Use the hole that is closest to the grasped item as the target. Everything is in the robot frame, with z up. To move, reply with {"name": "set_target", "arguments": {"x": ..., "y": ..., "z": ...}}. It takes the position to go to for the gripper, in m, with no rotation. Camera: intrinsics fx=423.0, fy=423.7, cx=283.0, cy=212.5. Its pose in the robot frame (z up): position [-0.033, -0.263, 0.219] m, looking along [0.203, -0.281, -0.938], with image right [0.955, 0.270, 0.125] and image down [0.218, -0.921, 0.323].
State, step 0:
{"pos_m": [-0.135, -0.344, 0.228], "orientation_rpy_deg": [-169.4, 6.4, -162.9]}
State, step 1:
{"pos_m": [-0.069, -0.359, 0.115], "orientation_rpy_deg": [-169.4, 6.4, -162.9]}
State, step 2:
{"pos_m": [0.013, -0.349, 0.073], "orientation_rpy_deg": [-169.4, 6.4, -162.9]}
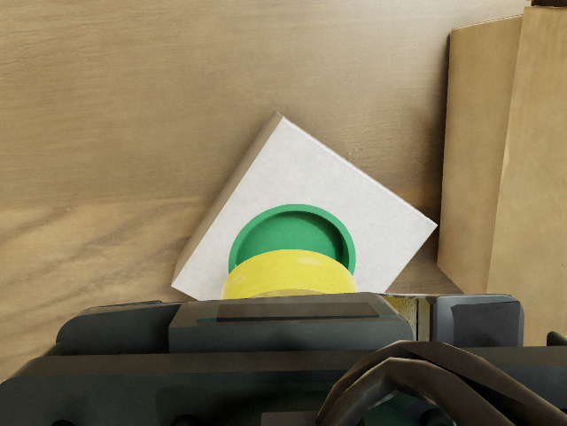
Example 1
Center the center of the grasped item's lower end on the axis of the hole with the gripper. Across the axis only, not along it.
{"name": "set_target", "arguments": {"x": 0.020, "y": -0.350, "z": 0.073}}

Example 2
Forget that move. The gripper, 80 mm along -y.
{"name": "set_target", "arguments": {"x": 0.013, "y": -0.429, "z": 0.073}}

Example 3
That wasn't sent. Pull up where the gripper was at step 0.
[-0.135, -0.344, 0.228]
